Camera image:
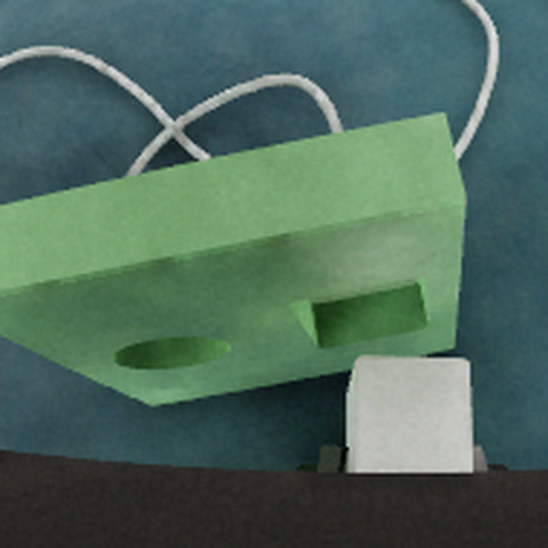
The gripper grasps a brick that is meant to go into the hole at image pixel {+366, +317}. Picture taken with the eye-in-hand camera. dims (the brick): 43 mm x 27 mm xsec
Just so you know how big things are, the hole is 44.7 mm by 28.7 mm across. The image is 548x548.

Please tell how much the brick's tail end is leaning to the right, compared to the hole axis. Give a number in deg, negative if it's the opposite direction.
-11

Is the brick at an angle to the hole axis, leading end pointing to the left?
No

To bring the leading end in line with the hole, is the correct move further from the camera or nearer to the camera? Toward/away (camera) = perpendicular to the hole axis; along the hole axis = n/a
Nearer

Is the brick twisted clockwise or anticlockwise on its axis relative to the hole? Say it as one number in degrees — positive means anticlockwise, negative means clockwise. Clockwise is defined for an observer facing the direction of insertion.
-9

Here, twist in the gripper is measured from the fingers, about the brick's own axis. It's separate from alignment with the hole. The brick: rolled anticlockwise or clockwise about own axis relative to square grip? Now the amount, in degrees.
5° clockwise

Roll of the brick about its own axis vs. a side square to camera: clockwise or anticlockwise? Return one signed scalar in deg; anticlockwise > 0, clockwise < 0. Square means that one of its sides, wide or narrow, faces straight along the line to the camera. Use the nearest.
-7
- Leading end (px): (403, 374)
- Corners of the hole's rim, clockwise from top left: (287, 303), (425, 275), (428, 327), (320, 349)
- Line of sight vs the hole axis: 75°
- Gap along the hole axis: 10 mm
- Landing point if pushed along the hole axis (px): (395, 336)
